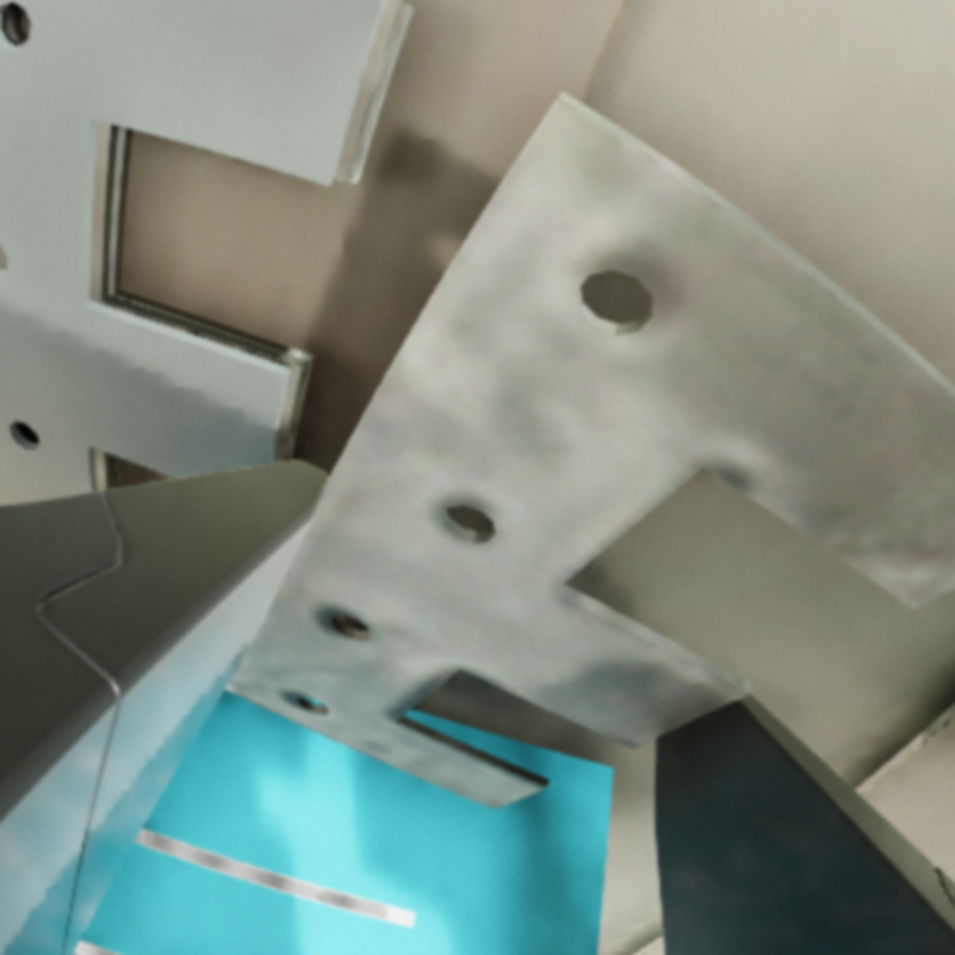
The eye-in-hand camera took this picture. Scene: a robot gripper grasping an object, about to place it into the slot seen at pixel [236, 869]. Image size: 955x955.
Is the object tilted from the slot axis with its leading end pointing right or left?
left

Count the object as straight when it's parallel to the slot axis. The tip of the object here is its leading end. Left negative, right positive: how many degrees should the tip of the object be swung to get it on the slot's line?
10°

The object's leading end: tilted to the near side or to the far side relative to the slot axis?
far side

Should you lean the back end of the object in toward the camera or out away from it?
away

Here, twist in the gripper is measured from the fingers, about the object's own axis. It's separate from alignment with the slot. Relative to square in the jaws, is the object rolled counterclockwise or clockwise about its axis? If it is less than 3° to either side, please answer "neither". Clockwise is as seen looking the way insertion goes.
neither

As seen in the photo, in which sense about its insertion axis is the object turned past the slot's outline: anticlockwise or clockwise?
clockwise

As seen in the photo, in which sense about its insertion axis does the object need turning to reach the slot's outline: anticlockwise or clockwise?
anticlockwise

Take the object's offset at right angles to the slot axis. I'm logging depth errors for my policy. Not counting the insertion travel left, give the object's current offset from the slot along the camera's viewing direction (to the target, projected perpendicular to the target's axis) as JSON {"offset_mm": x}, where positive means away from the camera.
{"offset_mm": 23}

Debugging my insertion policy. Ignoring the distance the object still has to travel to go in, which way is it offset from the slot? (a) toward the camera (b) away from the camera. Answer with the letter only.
b
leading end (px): (364, 750)
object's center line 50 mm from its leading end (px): (506, 635)
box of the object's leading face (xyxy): [224, 681, 497, 809]
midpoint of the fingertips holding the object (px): (525, 606)
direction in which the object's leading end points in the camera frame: [-0.49, 0.43, 0.76]
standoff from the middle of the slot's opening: 9 mm
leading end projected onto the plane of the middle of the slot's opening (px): (356, 771)
